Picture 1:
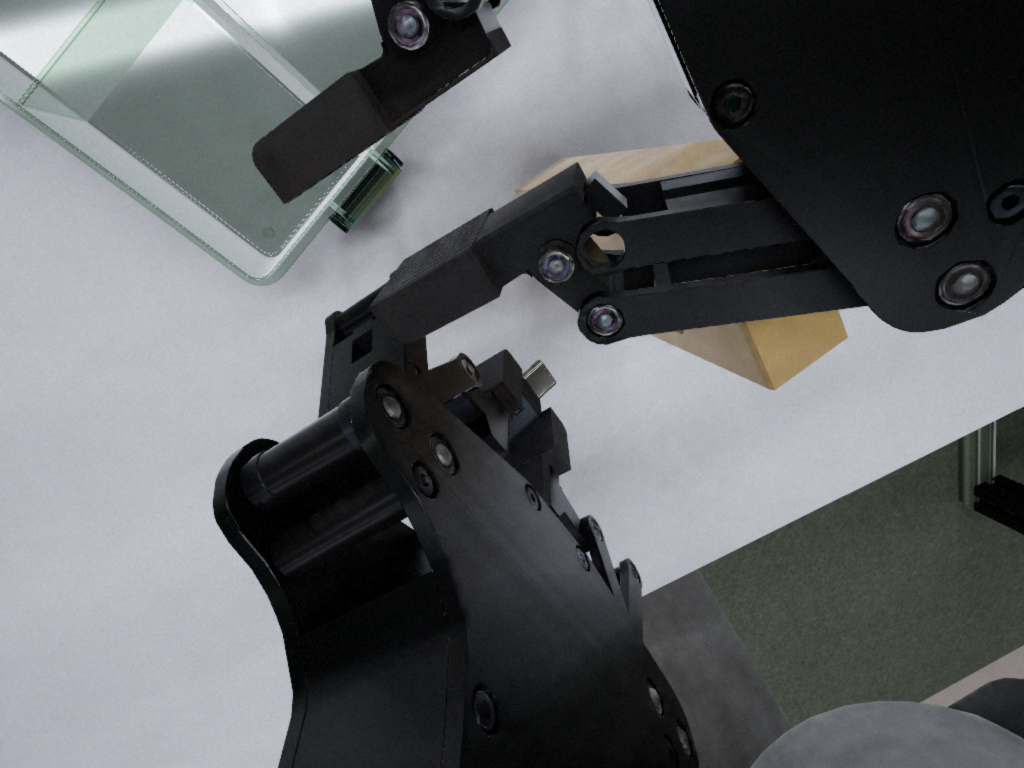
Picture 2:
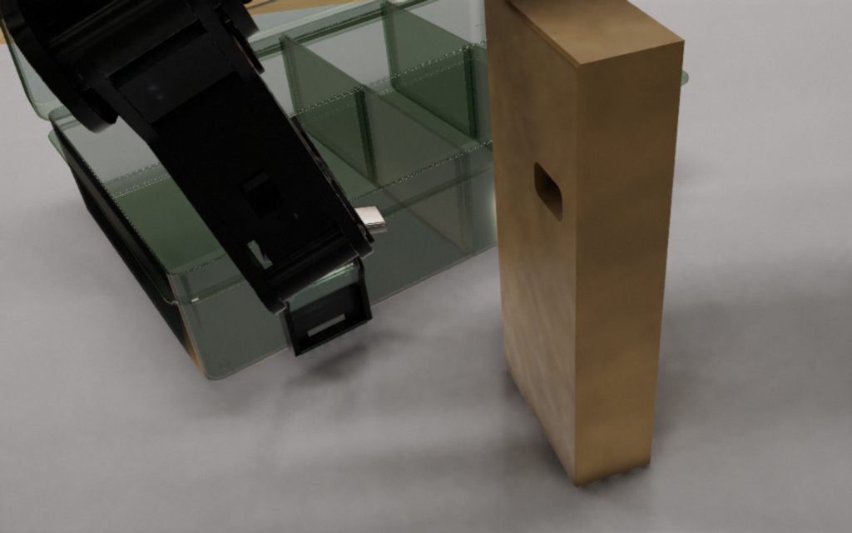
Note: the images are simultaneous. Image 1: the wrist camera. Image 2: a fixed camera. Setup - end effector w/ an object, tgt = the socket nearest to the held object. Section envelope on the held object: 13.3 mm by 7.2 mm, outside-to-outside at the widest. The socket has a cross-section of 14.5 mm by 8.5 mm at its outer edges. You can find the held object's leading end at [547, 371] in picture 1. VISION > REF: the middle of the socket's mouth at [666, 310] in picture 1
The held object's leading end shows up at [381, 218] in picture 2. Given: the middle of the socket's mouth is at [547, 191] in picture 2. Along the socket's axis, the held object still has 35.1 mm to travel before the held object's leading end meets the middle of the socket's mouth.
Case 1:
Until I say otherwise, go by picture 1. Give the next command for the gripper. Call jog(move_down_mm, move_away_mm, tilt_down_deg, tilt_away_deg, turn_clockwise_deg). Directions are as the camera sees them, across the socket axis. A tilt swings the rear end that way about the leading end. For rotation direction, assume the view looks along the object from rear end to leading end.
jog(4.6, 2.5, -8, 8, -2)
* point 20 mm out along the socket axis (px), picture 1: [604, 353]
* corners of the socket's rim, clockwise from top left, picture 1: [647, 284], [663, 289], [686, 335], [669, 328]
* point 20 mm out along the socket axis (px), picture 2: [458, 214]
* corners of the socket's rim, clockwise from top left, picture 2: [533, 157], [562, 191], [562, 225], [534, 191]
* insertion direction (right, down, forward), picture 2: [0.95, -0.25, 0.19]
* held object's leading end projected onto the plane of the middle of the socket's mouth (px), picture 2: [538, 178]
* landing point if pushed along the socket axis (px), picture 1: [658, 293]

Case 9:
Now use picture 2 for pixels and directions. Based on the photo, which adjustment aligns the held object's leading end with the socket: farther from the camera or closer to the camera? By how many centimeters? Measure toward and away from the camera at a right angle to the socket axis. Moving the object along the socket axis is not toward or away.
closer, 0.42 cm

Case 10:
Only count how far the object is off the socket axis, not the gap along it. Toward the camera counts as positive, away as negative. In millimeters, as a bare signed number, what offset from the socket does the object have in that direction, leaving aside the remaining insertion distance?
-4.2
